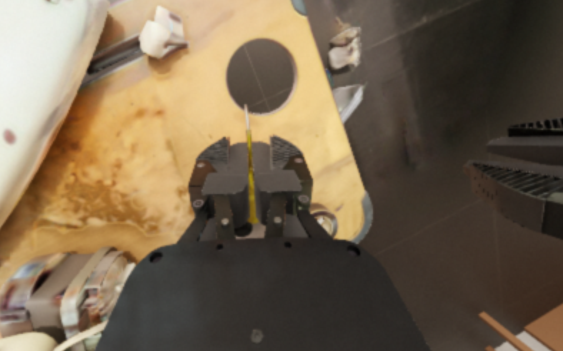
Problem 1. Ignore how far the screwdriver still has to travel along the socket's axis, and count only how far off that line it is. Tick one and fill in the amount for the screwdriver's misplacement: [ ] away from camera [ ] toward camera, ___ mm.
Away from camera, 9.0 mm
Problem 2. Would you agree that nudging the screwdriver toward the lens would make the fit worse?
No
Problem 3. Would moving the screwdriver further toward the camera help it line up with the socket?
Yes
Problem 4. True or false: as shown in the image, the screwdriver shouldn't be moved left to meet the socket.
False
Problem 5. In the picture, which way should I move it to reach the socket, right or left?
left
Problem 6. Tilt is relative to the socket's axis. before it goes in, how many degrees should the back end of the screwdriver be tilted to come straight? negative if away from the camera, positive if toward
+7.2°
